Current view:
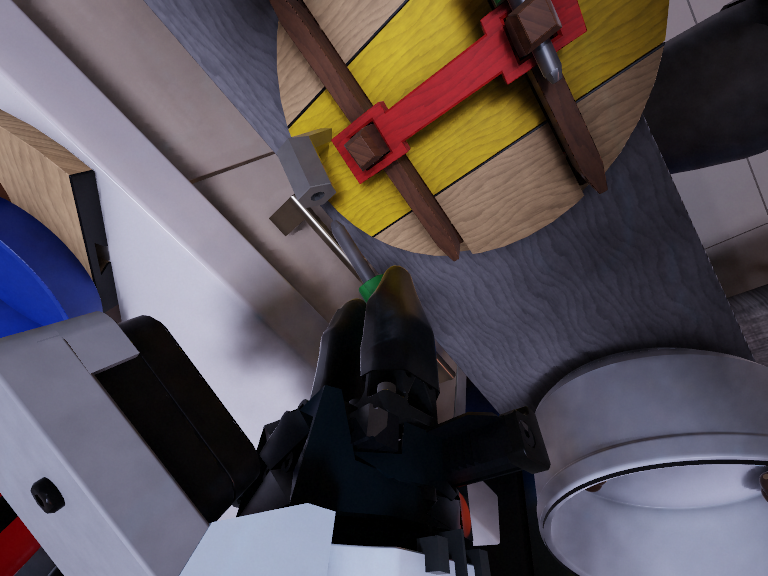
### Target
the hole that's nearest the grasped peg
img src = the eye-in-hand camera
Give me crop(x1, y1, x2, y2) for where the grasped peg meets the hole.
crop(260, 160, 390, 290)
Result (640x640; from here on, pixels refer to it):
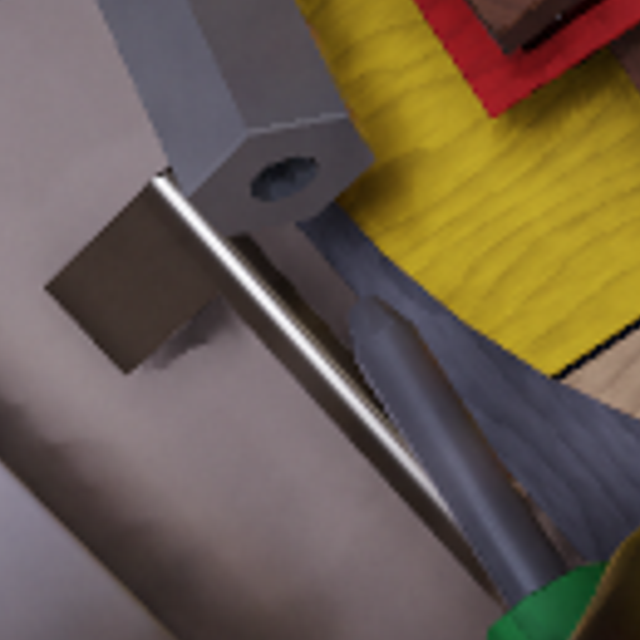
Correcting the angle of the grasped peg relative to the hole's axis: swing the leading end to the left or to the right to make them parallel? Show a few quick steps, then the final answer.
Leading end at [362, 306]
30 mm back along its center line: [505, 534]
If it were straight, that would be at [475, 552]
The difference has a component of 33.8 px to the right
At about 9.55 px/mm, that's 33.8 / 9.55 = 3.5 mm
Its rear end leans asin(3.5 / 30) = 7° that way, so its leading end points to the left
Answer: right
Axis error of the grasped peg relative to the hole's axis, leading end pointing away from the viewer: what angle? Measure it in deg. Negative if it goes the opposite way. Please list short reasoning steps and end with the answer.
If it were straight, the grasped peg would be seen about 67° from end-on
It's seen about 65° from end-on
Its rear end leans 67 - 65 = 2° toward the viewer, so its leading end points away from the viewer
Answer: +2
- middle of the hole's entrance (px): [284, 179]
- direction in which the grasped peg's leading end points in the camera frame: [-0.53, -0.83, 0.18]
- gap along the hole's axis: 17.1 mm
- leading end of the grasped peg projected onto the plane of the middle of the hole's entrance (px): [300, 172]
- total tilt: 7 degrees
